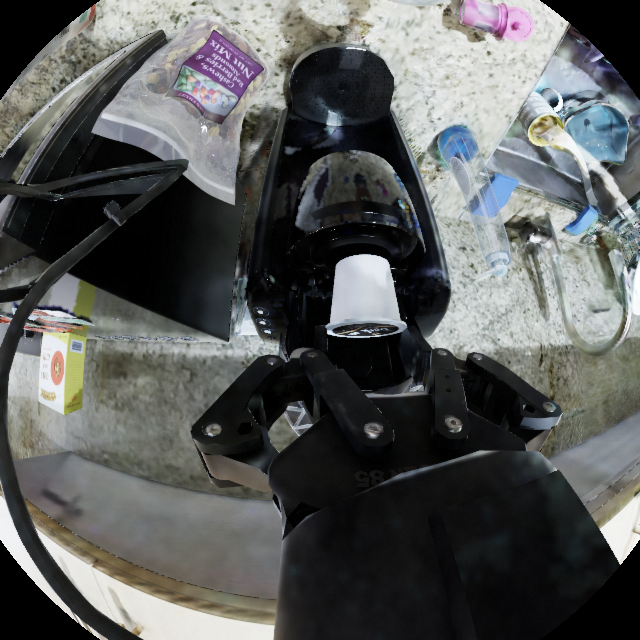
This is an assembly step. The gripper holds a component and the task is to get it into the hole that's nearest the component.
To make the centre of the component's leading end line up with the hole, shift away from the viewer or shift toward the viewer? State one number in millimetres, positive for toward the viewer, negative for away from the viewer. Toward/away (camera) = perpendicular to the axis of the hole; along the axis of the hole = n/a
-2.1
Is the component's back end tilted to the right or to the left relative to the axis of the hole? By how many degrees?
0 deg
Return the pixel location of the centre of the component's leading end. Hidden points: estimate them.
[362, 266]
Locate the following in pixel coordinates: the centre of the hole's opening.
[357, 259]
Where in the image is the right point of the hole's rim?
[391, 258]
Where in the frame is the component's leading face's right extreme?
[389, 265]
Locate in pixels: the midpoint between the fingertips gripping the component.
[363, 337]
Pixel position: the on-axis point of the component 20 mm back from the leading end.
[364, 295]
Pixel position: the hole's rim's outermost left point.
[323, 261]
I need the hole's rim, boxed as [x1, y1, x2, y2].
[323, 242, 391, 272]
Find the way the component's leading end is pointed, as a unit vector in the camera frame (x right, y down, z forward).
[0.00, -0.97, 0.23]
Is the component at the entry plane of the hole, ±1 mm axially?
No
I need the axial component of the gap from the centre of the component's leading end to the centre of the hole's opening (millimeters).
6.5
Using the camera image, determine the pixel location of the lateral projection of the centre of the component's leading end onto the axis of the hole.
[357, 268]
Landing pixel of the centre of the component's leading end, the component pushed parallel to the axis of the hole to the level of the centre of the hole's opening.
[361, 258]
